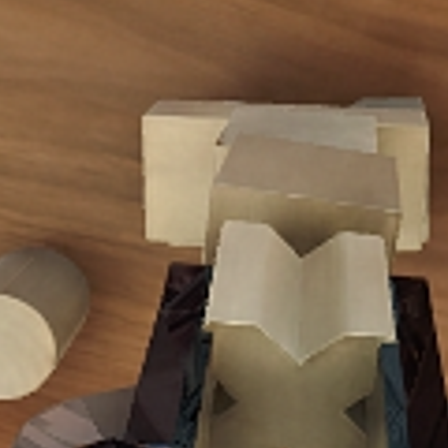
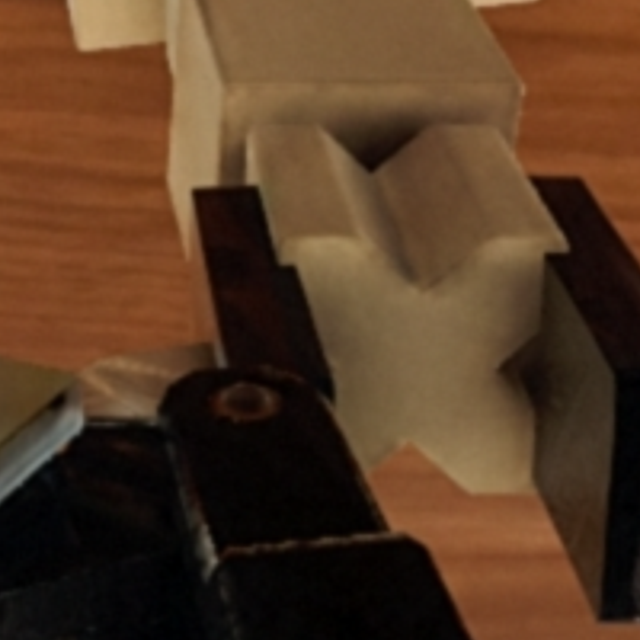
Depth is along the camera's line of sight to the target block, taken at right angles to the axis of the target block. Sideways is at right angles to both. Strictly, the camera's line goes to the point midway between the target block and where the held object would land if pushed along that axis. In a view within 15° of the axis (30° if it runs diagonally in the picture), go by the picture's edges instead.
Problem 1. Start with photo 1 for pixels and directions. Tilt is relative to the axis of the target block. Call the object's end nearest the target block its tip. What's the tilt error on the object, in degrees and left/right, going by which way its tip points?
4° left
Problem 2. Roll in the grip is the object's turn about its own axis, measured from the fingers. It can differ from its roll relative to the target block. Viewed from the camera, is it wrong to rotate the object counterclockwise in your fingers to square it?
No
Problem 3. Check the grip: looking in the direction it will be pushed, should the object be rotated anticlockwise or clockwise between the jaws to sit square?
It should be rotated anticlockwise between the jaws.
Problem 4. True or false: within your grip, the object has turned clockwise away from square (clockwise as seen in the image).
True
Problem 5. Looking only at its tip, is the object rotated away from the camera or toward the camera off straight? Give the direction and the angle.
Toward the camera, 8°
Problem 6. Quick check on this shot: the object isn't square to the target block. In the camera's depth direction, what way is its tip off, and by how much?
Toward the camera, 8°
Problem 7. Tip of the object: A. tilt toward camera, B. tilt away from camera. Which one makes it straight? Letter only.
B
